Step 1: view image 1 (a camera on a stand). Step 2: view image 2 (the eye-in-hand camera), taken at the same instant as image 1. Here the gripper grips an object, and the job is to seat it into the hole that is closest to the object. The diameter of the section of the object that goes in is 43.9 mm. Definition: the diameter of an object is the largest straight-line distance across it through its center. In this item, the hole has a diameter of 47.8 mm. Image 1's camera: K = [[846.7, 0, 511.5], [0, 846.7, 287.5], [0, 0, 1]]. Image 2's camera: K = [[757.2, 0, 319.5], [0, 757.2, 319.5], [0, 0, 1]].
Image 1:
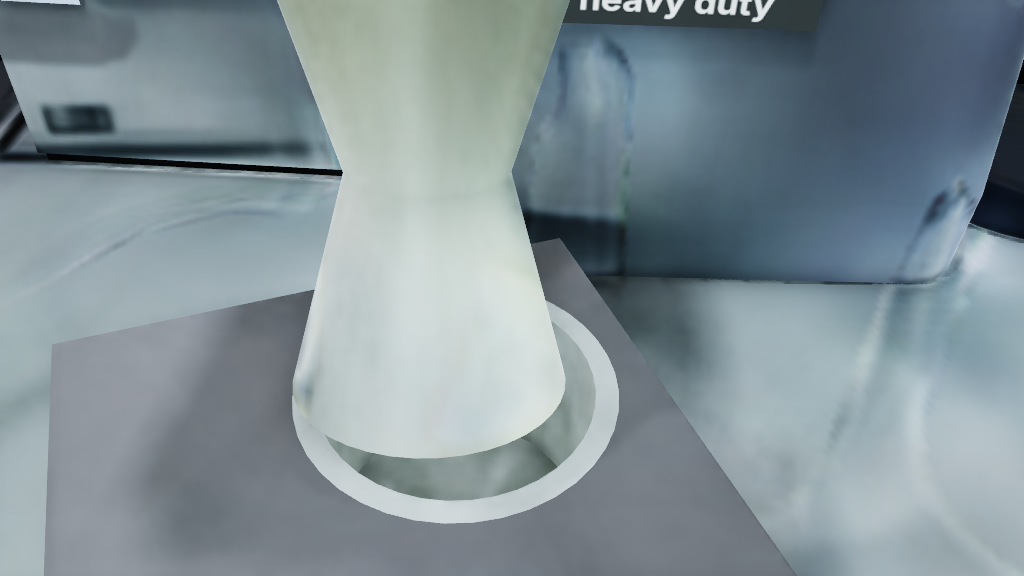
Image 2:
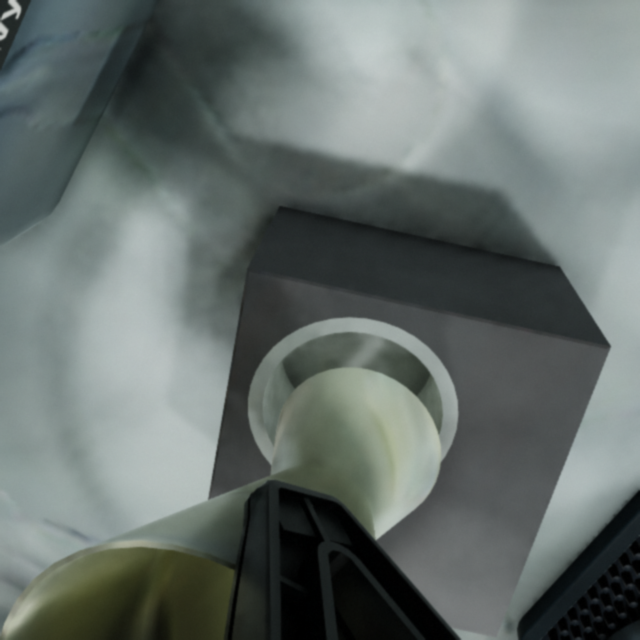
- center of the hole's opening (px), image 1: (457, 384)
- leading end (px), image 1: (430, 374)
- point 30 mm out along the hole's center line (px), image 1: (455, 246)
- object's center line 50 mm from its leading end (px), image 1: (426, 64)
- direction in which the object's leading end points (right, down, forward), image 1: [-0.03, 0.89, 0.45]
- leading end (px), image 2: (356, 447)
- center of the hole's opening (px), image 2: (351, 414)
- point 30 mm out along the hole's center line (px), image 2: (346, 480)
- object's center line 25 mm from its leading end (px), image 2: (330, 492)
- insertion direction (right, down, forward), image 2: [0.08, -0.39, 0.92]
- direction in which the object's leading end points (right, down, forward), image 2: [0.28, -0.26, 0.93]
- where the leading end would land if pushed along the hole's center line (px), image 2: (357, 433)
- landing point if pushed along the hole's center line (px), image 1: (432, 403)
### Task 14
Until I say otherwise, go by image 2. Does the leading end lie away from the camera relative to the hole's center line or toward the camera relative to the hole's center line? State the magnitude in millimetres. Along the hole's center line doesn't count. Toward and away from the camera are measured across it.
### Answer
away, 5.7 mm
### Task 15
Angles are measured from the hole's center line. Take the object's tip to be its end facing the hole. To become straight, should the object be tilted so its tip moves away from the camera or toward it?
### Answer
It should be tilted so its tip moves toward the camera.
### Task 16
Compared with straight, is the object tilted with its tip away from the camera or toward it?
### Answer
It's tilted with its tip away from the camera.
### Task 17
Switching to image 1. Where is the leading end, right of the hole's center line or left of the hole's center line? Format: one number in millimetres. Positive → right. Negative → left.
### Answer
-4.4
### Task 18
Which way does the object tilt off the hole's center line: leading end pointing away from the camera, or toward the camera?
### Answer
toward
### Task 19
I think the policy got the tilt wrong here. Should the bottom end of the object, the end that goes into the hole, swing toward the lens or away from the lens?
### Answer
away
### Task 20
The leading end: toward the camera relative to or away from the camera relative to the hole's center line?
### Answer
toward
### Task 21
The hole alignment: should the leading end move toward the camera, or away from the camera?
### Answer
away
